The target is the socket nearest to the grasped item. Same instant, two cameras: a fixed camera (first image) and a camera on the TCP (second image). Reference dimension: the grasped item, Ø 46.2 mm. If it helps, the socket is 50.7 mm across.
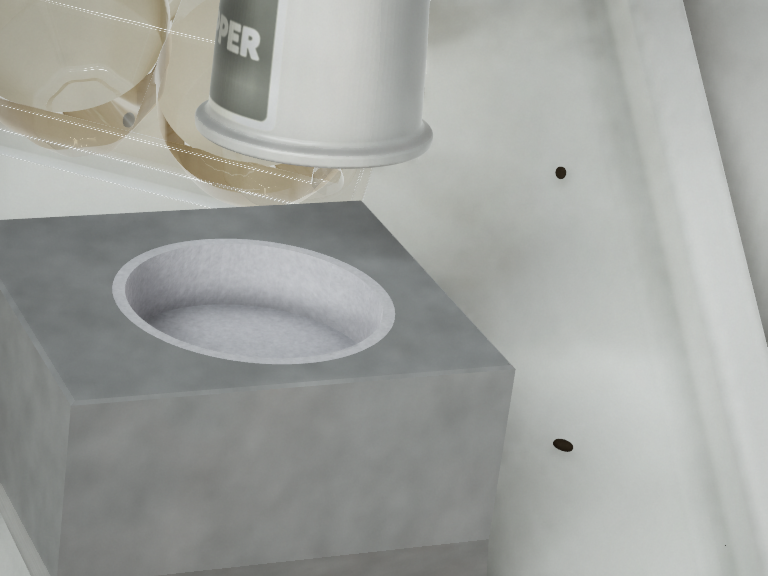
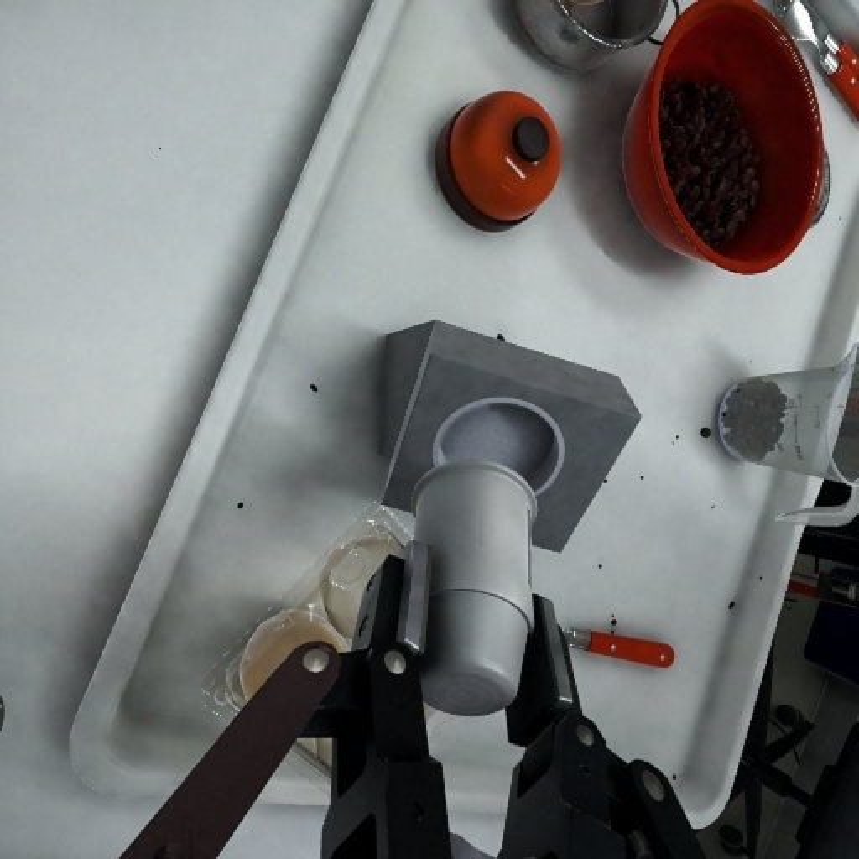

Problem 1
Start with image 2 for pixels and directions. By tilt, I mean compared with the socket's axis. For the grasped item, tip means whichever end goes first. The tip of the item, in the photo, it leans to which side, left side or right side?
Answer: right
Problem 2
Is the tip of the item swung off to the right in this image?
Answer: Yes.
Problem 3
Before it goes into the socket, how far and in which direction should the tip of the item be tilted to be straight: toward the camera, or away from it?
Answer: 5° away from the camera
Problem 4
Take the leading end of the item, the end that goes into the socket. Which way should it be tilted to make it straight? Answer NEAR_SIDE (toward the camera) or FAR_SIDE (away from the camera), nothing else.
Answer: FAR_SIDE
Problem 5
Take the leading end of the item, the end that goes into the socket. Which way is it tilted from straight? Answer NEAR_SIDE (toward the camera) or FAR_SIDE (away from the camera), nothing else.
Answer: NEAR_SIDE
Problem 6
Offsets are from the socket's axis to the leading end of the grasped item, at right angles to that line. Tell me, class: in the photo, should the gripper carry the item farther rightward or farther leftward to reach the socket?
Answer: It should carry it farther rightward.
